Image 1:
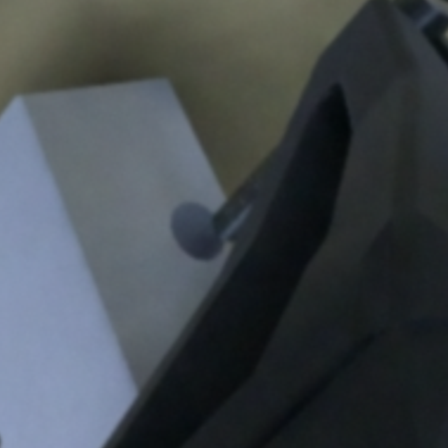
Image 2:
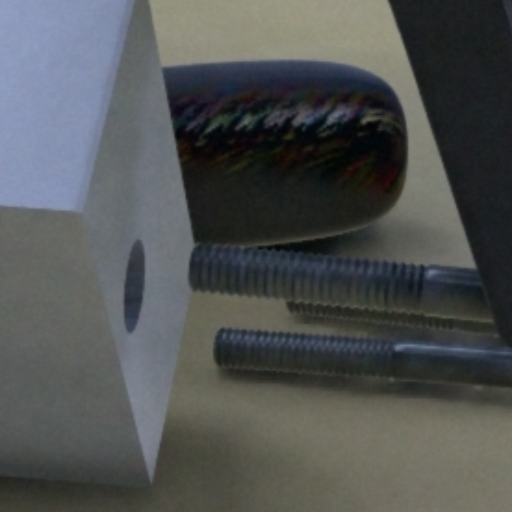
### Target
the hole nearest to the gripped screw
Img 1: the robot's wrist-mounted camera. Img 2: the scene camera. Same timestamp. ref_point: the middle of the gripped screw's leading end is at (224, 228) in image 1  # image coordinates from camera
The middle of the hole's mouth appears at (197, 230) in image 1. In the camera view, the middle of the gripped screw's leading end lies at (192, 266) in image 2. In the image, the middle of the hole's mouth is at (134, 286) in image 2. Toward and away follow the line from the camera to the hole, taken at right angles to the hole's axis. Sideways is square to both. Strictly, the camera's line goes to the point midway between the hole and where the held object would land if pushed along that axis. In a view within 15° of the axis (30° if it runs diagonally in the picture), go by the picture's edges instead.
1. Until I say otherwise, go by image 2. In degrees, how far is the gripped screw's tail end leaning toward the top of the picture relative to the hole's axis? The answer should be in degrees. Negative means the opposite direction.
-1

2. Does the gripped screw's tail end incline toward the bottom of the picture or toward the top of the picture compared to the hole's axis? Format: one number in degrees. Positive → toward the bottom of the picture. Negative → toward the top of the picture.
1

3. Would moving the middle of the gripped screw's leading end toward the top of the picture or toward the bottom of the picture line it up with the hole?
Down

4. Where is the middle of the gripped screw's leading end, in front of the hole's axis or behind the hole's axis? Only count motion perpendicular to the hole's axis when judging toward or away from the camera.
In front

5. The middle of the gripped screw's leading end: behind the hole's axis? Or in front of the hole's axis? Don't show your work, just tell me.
In front
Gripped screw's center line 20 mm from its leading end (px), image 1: (302, 142)
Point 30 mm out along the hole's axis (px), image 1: (312, 106)
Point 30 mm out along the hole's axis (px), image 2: (439, 310)
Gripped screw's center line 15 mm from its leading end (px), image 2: (346, 282)
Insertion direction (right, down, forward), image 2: [-1.00, -0.08, 0.02]
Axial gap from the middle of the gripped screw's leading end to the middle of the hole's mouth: 5.9 mm
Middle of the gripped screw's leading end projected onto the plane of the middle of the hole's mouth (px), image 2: (131, 262)
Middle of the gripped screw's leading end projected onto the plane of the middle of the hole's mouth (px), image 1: (203, 251)

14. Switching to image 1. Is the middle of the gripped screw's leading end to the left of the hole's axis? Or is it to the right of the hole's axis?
Right

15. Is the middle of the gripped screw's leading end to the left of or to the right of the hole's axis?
Right
